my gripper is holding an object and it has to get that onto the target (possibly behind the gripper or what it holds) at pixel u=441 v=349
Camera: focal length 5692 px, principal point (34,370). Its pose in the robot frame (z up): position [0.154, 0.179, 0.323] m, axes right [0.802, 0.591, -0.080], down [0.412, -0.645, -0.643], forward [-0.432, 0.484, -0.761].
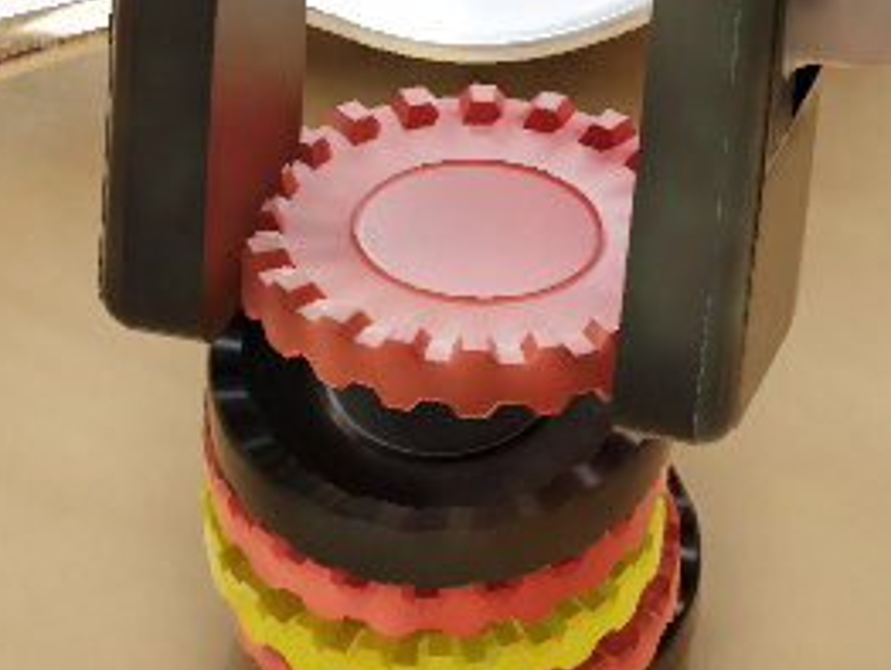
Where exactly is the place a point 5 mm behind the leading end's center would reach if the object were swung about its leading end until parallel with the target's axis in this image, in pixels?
(474,229)

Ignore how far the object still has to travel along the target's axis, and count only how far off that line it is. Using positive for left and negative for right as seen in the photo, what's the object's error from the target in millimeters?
-2.5 mm

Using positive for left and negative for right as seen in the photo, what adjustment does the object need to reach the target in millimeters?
+2.5 mm

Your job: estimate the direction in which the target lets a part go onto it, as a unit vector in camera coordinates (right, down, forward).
[0.08, 0.64, 0.76]

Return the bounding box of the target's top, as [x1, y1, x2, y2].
[206, 172, 677, 535]

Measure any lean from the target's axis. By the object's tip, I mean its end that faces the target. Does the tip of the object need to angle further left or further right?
Further right

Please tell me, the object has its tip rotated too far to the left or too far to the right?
Too far to the left.

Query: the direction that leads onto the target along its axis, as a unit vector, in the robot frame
[0.00, 0.00, -1.00]

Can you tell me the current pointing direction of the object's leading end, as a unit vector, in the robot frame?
[0.09, -0.24, -0.97]

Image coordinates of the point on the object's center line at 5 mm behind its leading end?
(479,217)

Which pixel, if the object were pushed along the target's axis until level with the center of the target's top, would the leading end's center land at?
(479,363)

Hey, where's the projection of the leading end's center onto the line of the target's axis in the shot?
(438,265)

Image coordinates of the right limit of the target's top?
(681,341)

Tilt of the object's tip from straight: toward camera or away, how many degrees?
Toward, 14°

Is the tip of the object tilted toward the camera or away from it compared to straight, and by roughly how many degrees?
Toward the camera, 14°

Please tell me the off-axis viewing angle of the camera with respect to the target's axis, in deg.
40

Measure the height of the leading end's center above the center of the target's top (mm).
8.6

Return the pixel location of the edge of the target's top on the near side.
(447,536)

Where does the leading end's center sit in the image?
(476,279)

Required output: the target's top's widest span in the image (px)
475

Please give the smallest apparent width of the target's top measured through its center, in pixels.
357

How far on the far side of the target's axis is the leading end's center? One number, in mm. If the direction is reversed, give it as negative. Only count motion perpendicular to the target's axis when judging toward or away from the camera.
-1.4

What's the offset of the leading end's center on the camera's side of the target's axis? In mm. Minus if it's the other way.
1.4
